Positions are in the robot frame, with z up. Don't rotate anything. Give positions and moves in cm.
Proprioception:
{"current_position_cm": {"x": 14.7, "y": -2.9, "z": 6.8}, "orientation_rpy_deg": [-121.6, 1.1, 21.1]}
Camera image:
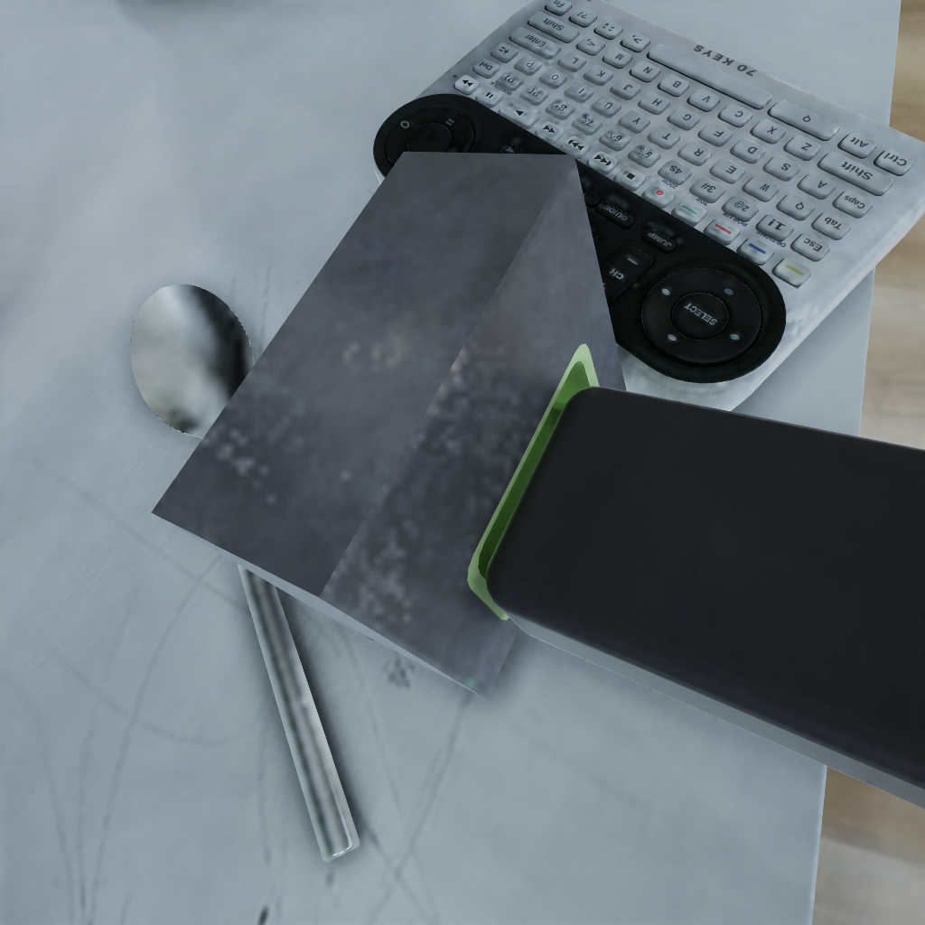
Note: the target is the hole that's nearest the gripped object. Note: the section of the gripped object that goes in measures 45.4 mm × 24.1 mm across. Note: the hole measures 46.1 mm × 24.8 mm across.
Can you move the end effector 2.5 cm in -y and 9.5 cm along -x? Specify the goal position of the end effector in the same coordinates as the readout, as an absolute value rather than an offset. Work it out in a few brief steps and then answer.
Now at {"x": 14.7, "y": -2.9, "z": 6.8}
Move by {"x": -9.5, "y": -2.5, "z": 0.0}
x: 14.7 - 9.5 = 5.2
y: -2.9 - 2.5 = -5.4
z: 6.8 + 0.0 = 6.8
=> {"x": 5.2, "y": -5.4, "z": 6.8}
